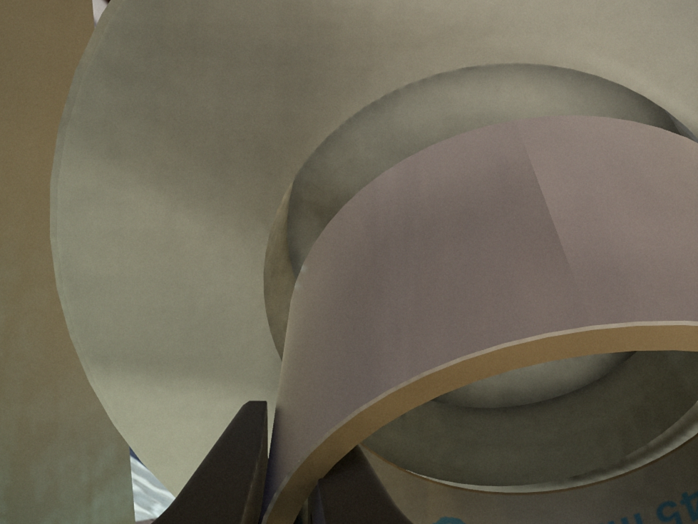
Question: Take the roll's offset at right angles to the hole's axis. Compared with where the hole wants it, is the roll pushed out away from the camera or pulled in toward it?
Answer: Pushed out
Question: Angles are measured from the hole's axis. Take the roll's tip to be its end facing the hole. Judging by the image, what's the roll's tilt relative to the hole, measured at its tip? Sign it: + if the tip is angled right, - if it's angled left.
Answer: -2°
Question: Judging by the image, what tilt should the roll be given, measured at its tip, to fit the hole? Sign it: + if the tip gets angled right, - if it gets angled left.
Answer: 2°
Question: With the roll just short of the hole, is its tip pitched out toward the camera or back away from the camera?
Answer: Out toward the camera
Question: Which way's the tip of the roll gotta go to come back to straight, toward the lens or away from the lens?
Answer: Away
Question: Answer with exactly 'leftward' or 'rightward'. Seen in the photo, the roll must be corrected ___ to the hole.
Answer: leftward
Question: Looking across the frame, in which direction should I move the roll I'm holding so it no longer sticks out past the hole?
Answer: To the left.
